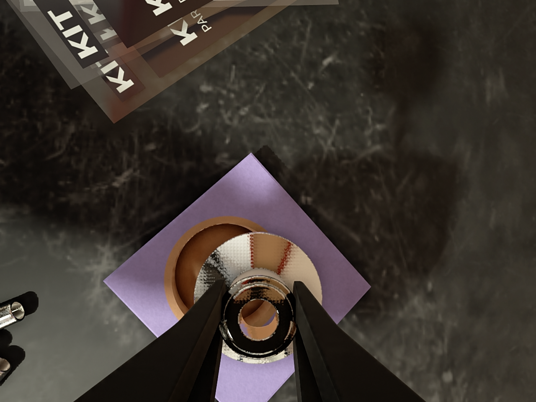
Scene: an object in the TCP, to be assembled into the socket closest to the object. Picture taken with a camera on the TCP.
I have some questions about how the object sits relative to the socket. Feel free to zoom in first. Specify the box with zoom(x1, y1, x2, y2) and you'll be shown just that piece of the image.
zoom(110, 152, 360, 402)
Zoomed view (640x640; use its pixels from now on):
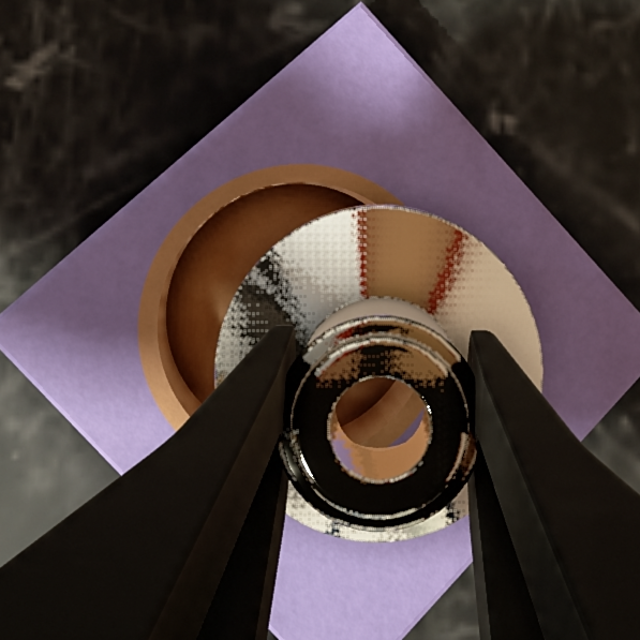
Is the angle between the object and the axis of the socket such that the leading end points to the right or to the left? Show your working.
Leading end at [379, 361]
30 mm back along its center line: [379, 403]
If it were straight, that would be at [413, 402]
The difference has a component of 33.4 px to the left
At about 6.89 px/mm, that's 33.4 / 6.89 = 4.8 mm
Its rear end leans asin(4.8 / 30) = 9° that way, so its leading end points to the right
Final answer: Right
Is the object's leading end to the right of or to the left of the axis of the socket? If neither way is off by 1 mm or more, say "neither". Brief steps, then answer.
Leading end at [379, 361], socket at [300, 319]
Gap along the axis ≈ 24.9 mm
Pushed straight in, it lands at [360, 338]
Its miss has a component of 60.5 px to the right
Scale that way ≈ 4.77 px/mm
Offset = 60.5 / 4.77 = 12.7 mm
Final answer: Right
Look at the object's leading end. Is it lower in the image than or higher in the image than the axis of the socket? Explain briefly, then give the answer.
Leading end at [379, 361], socket at [300, 319]
Gap along the axis ≈ 24.9 mm
Pushed straight in, it lands at [360, 338]
Its miss has a component of 20.8 px toward the bottom of the picture
Scale that way ≈ 4.87 px/mm
Offset = 20.8 / 4.87 = 4.3 mm
Final answer: Lower
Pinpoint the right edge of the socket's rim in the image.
[434, 315]
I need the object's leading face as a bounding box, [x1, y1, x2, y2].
[222, 204, 534, 524]
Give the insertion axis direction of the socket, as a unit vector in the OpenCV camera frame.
[-0.19, 0.09, 0.98]
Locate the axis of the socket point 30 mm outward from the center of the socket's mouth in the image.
[311, 344]
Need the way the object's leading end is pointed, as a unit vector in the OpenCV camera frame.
[-0.03, 0.10, 0.99]
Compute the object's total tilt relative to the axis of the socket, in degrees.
9°
